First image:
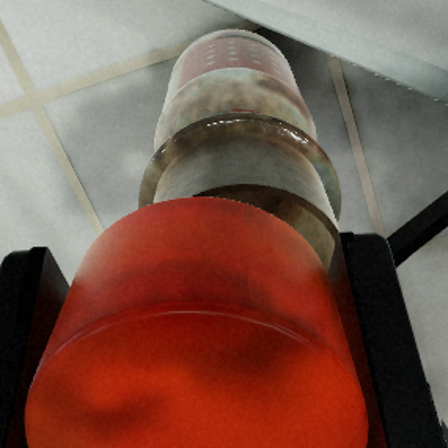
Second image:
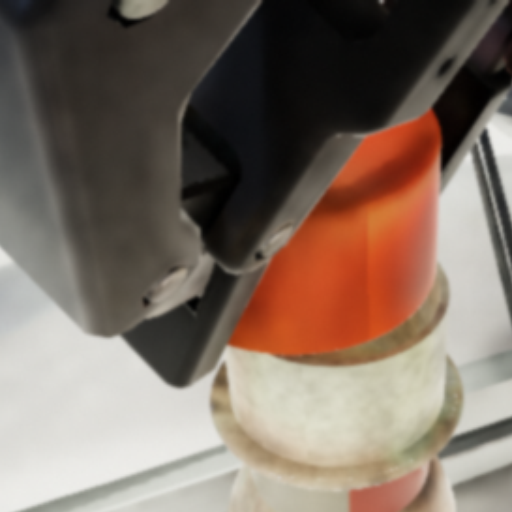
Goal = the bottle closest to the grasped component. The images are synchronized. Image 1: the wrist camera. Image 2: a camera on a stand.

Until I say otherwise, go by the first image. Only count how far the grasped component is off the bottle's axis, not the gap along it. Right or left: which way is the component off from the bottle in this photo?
It's off to the left.
